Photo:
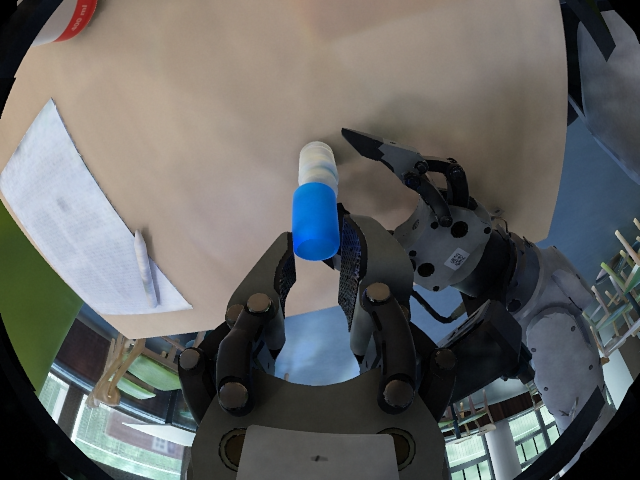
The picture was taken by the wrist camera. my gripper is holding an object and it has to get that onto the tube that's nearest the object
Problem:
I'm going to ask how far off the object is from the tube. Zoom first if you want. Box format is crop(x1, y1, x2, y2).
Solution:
crop(260, 160, 390, 290)
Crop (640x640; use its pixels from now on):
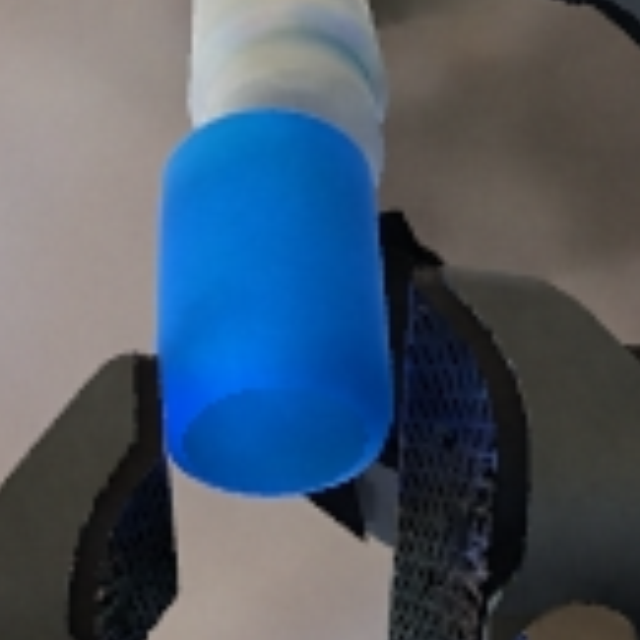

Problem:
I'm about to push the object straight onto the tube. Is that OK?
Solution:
Not yet. Tilt the object's back end 14° nearer to the camera, pivoting on its leading end. Shift the object 0.003 m to the right. Then push it straight on.

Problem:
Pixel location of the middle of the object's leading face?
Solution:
x=267, y=188

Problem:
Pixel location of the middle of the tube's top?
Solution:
x=294, y=162

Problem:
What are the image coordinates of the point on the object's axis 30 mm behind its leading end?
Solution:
x=273, y=394

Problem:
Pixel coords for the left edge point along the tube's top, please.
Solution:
x=202, y=169

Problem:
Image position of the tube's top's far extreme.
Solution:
x=299, y=239

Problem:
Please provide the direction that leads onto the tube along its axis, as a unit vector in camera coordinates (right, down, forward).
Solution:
[-0.04, -0.63, 0.78]

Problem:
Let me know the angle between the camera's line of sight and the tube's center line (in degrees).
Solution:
29°

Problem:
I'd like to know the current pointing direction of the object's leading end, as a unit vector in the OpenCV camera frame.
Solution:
[-0.04, -0.80, 0.60]

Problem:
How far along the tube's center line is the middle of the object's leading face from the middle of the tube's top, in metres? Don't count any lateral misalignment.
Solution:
0.005 m

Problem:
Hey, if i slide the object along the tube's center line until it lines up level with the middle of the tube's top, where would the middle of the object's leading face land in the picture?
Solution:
x=265, y=166

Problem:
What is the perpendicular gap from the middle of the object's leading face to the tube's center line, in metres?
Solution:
0.003 m
